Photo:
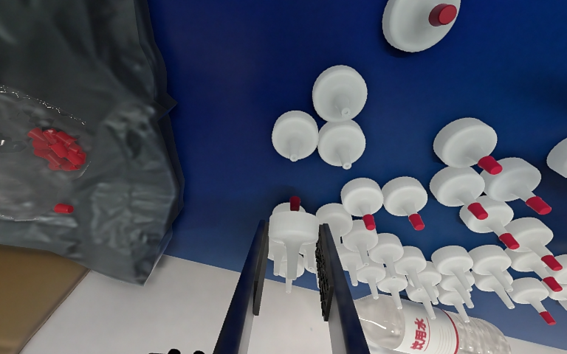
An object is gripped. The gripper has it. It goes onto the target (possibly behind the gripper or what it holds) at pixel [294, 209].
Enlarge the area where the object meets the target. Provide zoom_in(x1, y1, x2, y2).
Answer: zoom_in(240, 180, 350, 290)
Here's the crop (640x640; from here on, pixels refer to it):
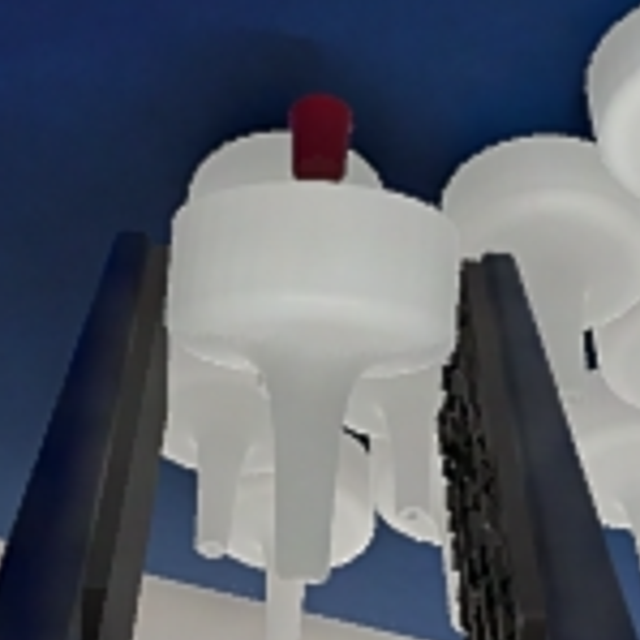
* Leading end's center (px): (314, 230)
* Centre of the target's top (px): (318, 173)
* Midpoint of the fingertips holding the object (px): (308, 335)
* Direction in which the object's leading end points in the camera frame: [0.06, -0.87, 0.48]
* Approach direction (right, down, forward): [0.07, -0.59, 0.81]
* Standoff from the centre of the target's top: 10 mm
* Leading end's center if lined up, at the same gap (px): (315, 231)
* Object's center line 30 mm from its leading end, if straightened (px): (304, 455)
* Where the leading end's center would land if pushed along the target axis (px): (317, 172)
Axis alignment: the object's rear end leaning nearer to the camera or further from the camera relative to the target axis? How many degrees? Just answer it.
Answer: Further, 25°
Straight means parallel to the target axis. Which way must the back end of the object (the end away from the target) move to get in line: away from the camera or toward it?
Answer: Toward it
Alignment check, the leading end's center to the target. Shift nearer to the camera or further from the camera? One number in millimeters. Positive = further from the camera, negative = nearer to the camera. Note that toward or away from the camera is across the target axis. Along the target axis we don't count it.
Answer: 0
